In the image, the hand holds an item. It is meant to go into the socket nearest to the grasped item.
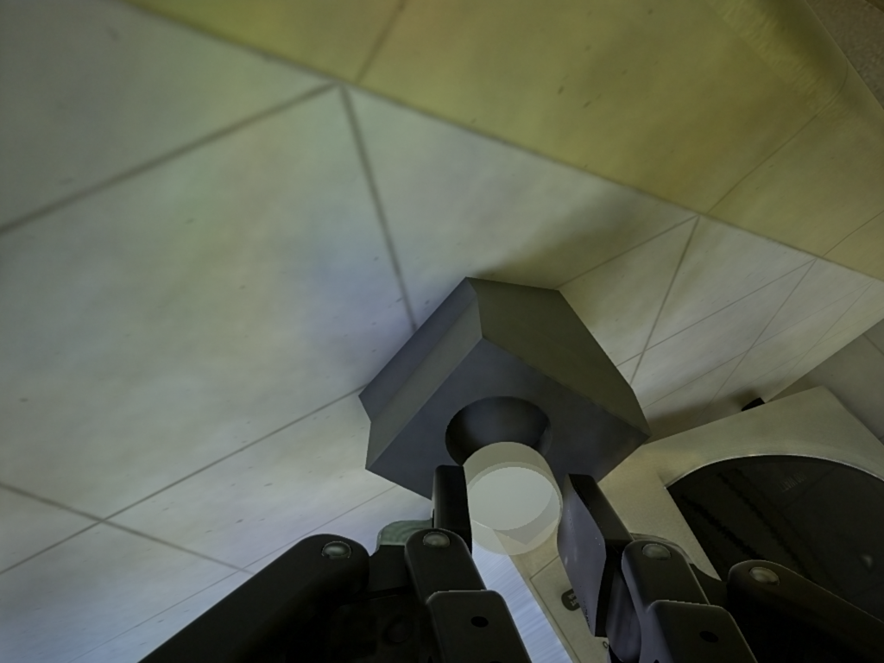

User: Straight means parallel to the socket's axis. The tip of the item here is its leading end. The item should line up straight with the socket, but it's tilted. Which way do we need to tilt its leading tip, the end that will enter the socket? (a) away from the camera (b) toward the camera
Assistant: b

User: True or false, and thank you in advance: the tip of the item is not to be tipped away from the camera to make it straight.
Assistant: True

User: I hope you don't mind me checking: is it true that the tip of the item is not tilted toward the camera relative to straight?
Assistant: Yes

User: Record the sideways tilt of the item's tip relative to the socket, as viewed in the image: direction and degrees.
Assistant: Left, 4°

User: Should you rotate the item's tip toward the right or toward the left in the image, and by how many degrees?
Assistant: Toward the right, 4°

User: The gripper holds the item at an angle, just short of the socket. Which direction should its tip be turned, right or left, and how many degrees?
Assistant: Right, 4 degrees

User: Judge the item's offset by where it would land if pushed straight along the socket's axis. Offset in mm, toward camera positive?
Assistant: -11 mm
